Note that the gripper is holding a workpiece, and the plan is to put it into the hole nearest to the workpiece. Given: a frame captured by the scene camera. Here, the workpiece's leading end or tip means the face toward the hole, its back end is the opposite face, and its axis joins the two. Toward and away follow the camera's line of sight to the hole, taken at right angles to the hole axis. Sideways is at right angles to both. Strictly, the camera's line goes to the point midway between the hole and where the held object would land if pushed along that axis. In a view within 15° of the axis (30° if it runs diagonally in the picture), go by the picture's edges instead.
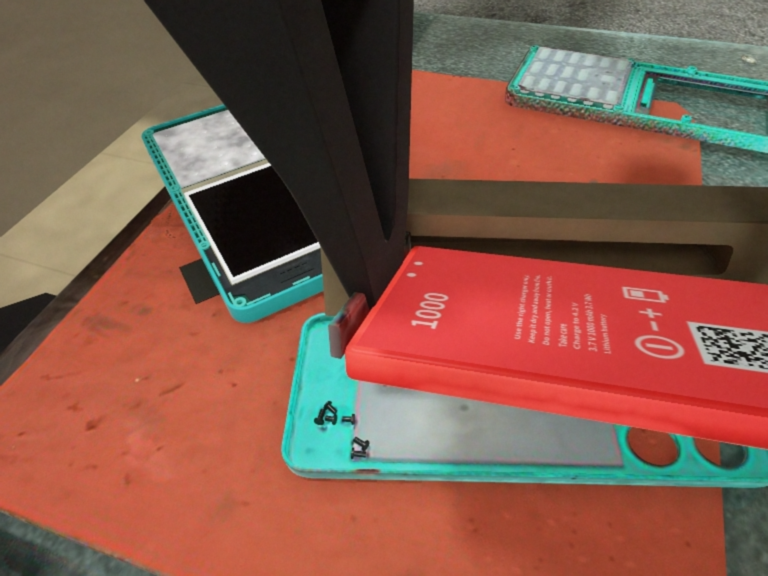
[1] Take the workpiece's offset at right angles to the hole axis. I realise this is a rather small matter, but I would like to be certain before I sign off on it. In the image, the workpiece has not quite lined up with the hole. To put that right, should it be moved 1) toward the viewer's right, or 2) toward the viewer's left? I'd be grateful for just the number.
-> 2
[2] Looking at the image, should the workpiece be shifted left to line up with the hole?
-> Yes
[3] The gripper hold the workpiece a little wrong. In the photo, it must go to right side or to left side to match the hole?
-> Left side
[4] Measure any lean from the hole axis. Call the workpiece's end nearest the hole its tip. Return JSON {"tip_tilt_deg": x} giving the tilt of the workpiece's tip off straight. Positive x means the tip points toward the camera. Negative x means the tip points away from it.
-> {"tip_tilt_deg": -13}
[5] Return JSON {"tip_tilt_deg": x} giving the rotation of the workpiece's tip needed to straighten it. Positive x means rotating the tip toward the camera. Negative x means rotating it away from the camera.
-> {"tip_tilt_deg": 13}
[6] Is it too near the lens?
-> Yes
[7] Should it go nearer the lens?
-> No
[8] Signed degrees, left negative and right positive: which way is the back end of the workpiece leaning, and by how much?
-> -8°
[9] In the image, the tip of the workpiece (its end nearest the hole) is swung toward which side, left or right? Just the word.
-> right
